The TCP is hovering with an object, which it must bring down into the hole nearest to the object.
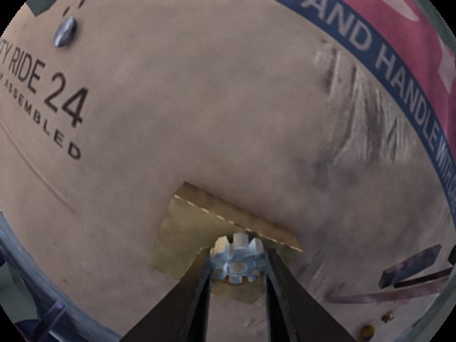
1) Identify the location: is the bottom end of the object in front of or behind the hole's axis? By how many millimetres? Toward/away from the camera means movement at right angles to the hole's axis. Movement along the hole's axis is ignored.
In front, 17.2 mm

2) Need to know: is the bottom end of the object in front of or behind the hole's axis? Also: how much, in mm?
In front, 17.2 mm

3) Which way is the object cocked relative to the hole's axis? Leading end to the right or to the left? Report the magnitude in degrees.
0 degrees

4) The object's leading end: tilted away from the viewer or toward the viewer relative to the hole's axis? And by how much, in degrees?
Toward, 6 degrees

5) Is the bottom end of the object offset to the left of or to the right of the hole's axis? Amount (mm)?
Right, 1.3 mm

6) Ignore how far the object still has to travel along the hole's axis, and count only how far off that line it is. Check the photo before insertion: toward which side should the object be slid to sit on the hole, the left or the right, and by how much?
The left, 1.3 mm
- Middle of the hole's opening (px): [236, 268]
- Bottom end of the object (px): [237, 252]
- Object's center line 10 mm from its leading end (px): [238, 265]
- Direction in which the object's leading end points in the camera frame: [0.03, -0.34, 0.94]
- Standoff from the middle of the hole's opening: 4.1 mm
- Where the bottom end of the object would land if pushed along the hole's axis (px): [237, 248]
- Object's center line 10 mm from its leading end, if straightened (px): [238, 264]
